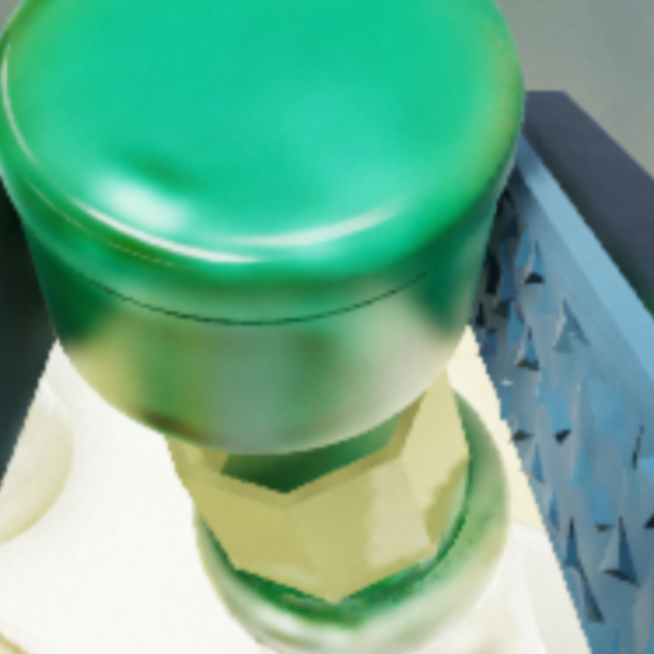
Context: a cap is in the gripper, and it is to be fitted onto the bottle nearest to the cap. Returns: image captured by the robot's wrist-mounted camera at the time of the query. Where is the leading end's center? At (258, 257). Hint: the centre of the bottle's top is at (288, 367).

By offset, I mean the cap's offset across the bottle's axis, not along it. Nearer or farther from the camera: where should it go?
farther
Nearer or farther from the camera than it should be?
nearer
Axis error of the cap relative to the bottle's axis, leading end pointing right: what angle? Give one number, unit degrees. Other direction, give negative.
-12
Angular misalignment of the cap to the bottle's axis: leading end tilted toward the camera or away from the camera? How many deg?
9° away
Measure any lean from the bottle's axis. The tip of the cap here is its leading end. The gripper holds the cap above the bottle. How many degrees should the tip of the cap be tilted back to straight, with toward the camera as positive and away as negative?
+9°
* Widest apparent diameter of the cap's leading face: 430 px
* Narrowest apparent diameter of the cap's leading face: 352 px
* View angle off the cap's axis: 35°
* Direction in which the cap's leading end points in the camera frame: [0.03, 0.65, 0.76]
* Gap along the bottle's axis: 20.3 mm
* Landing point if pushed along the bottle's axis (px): (316, 393)
